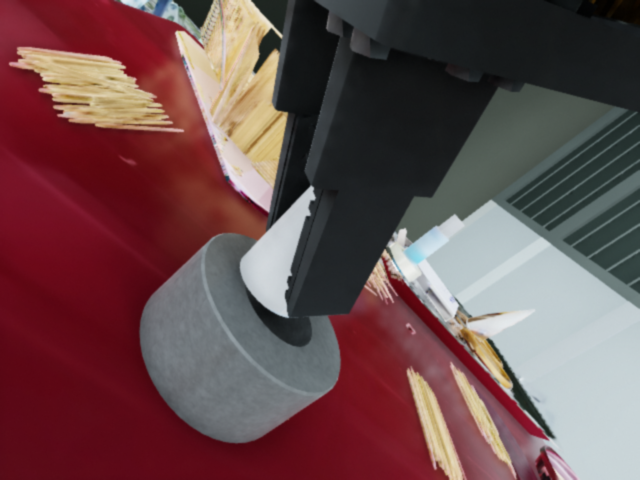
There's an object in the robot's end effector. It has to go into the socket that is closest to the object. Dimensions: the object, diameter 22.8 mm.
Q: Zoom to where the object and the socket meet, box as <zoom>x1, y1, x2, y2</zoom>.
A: <zoom>150, 160, 360, 370</zoom>
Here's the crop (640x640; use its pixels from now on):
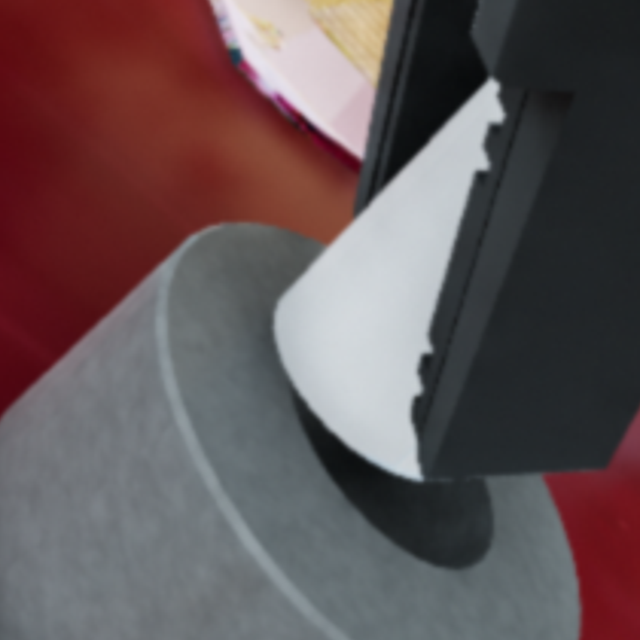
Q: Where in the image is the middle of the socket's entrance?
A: (396, 440)
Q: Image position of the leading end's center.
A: (376, 377)
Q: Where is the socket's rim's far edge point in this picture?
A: (440, 400)
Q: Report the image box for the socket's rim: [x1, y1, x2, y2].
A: [288, 324, 493, 569]
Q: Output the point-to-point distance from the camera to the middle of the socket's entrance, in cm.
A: 10.2 cm
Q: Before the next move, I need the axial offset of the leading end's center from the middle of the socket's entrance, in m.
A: 0.0016 m
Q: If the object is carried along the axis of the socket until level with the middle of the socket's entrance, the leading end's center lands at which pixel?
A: (363, 387)
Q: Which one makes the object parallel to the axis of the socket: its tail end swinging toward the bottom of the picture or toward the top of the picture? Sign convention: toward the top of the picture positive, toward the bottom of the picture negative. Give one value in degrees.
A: -4
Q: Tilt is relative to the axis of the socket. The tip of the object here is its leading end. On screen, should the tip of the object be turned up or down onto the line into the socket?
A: up
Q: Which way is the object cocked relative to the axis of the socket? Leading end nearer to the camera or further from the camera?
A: Further
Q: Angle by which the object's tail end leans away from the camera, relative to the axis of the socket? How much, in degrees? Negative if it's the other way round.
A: -5
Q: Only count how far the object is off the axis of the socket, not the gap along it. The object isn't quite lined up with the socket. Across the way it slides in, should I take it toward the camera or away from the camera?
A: toward
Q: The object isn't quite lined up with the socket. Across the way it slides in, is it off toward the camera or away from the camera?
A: away
